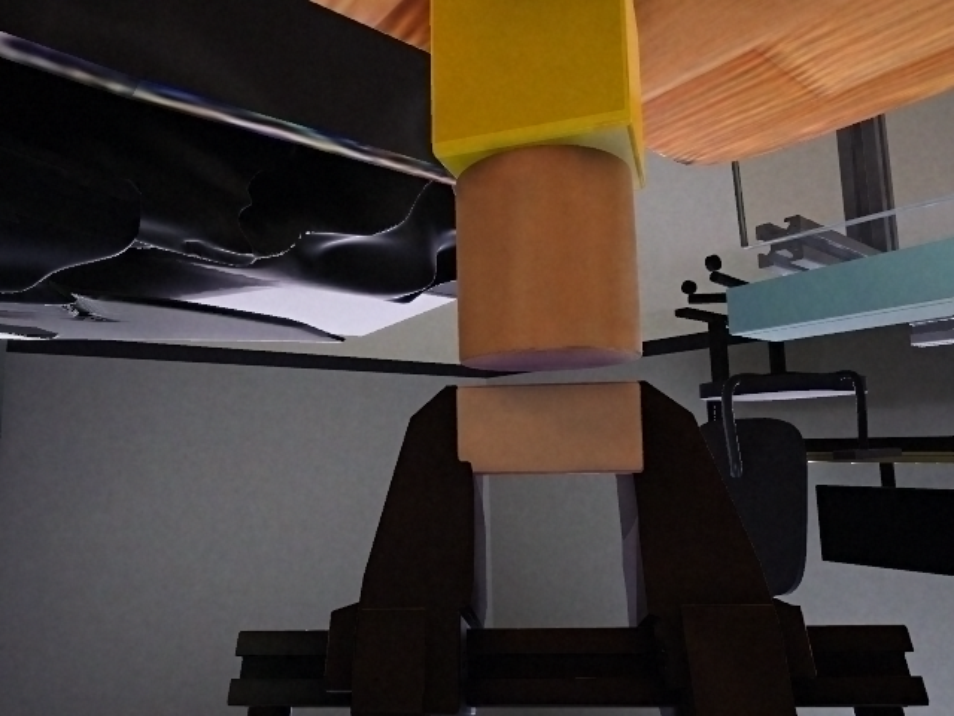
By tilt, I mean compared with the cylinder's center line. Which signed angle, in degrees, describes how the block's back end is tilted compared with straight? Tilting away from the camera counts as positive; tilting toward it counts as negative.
-3°
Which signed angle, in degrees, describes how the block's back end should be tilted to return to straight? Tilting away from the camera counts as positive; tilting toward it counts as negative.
+3°
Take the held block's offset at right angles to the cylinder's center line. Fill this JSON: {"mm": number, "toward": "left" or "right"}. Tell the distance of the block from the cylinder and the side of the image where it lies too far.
{"mm": 1, "toward": "left"}
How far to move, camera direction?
17 mm toward the camera.
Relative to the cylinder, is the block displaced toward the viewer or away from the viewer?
Away from the viewer
